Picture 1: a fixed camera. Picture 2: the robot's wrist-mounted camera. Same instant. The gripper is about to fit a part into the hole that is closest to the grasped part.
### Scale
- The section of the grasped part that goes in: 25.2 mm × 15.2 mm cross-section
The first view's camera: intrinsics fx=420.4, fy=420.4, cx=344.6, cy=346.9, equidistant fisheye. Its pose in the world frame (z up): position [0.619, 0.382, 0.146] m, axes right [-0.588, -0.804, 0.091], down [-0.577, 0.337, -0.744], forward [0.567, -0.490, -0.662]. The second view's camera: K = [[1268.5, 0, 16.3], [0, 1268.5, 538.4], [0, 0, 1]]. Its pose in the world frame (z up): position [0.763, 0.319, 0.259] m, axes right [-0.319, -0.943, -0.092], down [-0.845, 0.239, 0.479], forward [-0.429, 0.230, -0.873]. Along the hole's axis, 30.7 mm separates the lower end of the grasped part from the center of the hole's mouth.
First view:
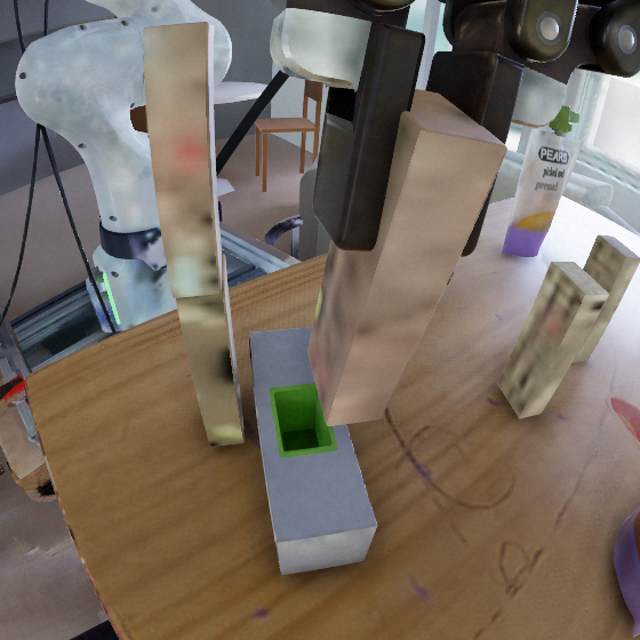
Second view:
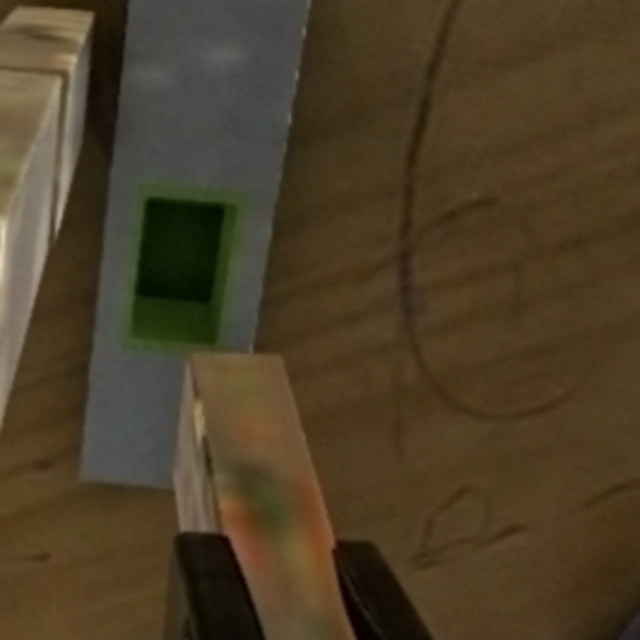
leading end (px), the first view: [342, 384]
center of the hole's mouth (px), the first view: [301, 417]
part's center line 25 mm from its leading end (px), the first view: [363, 321]
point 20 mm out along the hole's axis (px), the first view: [302, 377]
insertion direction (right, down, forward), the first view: [-0.09, 0.74, 0.66]
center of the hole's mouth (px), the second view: [182, 273]
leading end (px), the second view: [225, 417]
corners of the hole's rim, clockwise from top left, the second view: [145, 196], [238, 204], [216, 345], [129, 337]
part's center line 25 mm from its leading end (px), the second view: [241, 507]
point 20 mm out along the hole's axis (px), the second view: [184, 308]
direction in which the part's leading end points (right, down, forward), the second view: [0.03, -0.61, 0.79]
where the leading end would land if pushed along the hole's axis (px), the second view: [216, 352]
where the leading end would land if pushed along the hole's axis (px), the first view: [334, 448]
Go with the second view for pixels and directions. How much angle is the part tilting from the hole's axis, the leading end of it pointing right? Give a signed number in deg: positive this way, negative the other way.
-2
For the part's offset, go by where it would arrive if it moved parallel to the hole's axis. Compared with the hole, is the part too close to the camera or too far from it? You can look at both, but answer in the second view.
Too far
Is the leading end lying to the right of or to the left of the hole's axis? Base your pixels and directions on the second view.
right
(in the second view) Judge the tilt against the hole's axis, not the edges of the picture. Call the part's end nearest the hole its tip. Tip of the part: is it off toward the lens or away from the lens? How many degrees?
Toward the lens, 9°
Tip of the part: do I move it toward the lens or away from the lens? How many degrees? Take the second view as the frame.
Away from the lens, 9°
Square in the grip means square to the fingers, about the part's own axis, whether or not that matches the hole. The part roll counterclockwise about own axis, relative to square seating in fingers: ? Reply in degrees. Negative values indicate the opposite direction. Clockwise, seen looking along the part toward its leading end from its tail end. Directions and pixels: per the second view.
2
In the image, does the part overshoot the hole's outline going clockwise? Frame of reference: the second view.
No.
